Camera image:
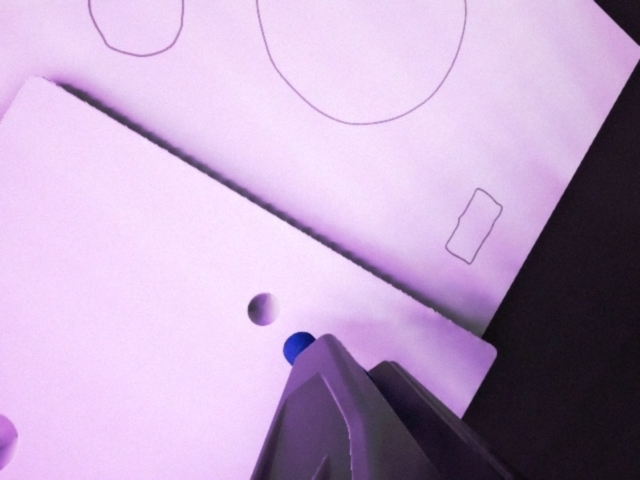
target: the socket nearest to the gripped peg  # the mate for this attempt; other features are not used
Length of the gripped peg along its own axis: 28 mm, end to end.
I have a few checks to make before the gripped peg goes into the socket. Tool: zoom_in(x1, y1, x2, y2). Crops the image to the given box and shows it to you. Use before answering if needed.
zoom_in(220, 270, 330, 380)
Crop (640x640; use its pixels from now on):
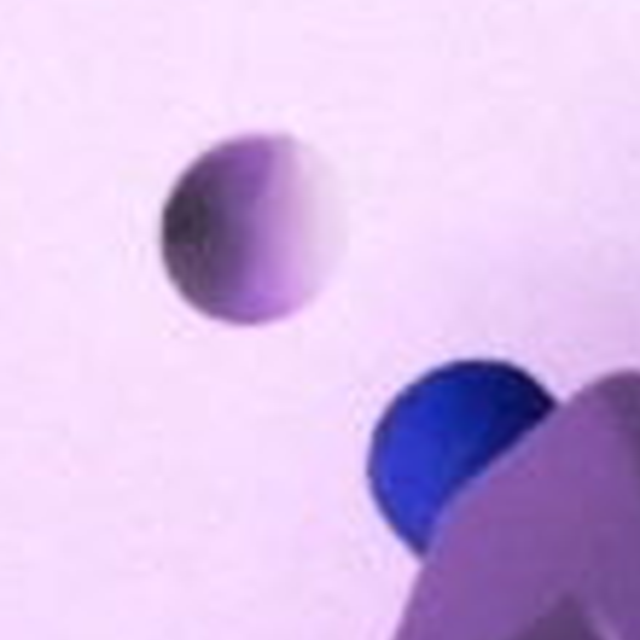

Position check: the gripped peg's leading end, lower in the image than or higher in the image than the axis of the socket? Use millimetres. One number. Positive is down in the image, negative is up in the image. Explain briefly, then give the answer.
Leading end at (461, 451), socket at (259, 229)
Gap along the axis ≈ 26.3 mm
Pushed straight in, it lands at (280, 263)
Its miss has a component of 36.2 px down in the image
Scale that way ≈ 21.23 px/mm
Offset = 36.2 / 21.23 = 1.7 mm
Final answer: +1.7
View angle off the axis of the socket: 22°
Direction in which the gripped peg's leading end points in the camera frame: [-0.34, -0.17, 0.93]
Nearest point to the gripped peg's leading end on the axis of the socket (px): (437, 412)
